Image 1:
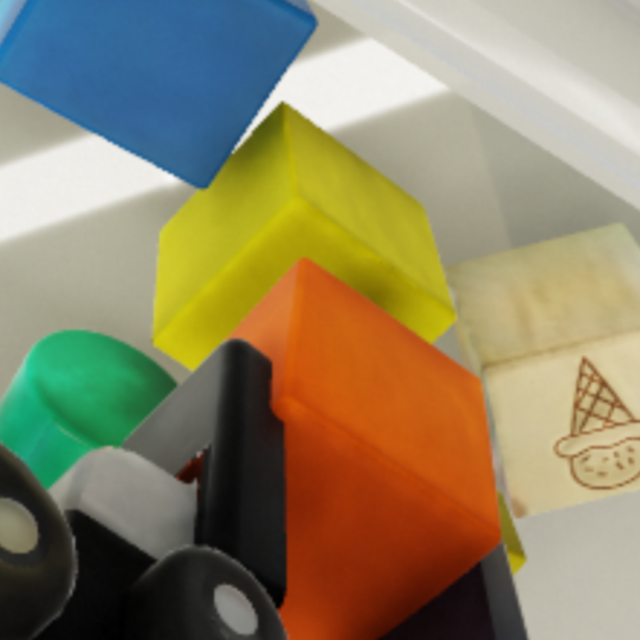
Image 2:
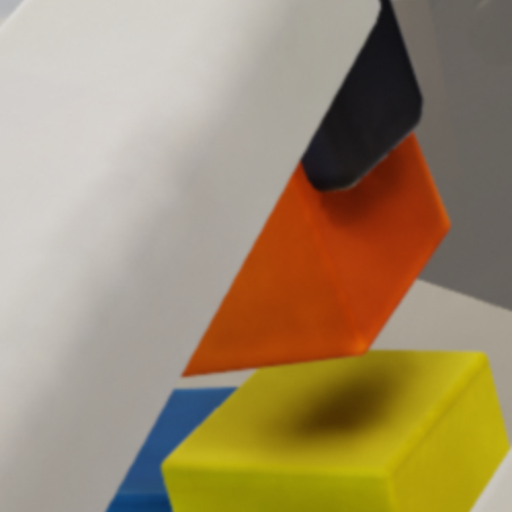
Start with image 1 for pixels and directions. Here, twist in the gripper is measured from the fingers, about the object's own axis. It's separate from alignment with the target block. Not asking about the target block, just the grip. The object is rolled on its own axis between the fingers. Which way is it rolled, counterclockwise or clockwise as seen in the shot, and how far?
Counterclockwise, 5°

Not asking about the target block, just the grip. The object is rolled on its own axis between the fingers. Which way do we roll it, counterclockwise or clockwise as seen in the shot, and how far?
Clockwise, 5°

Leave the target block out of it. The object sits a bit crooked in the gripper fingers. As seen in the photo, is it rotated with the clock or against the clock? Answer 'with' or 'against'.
against

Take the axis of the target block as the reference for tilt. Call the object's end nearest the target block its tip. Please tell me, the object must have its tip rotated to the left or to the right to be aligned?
To the left.

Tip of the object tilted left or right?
Right

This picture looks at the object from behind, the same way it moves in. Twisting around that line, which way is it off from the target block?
Counterclockwise.

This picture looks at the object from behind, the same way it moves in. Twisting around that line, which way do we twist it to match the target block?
Clockwise.

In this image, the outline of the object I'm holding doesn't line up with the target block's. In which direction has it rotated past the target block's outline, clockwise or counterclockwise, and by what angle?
Counterclockwise, 4°.
